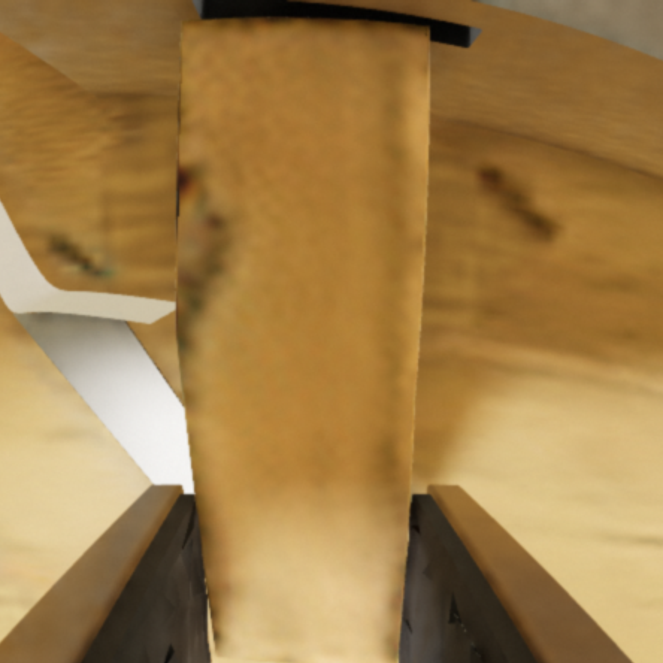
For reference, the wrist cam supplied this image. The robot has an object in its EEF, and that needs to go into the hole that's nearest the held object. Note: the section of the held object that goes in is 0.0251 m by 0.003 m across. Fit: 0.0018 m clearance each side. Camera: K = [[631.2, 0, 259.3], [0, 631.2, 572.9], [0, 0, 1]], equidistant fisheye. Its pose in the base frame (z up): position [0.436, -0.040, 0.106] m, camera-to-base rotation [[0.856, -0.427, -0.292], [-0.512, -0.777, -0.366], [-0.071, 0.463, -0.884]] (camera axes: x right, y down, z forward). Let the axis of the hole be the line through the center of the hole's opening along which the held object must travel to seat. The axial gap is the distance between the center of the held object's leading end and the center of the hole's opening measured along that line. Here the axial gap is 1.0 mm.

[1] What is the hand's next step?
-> Swing the object's tail end 5 degrees to the left, pivoting on its leading end. Move the object 3 mm to the right. Then push it straight in.
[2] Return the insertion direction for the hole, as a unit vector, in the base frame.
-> [0.58, 0.81, 0.00]
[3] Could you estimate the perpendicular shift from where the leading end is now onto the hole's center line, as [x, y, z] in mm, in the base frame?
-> [2.6, -1.8, -0.6]
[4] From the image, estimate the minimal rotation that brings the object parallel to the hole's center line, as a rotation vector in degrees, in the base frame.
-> [0, 0, -5]
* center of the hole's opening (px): (336, 16)
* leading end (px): (305, 19)
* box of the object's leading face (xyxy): [180, 19, 429, 30]
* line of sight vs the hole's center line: 67 degrees
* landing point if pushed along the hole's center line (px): (305, 11)
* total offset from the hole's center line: 3 mm
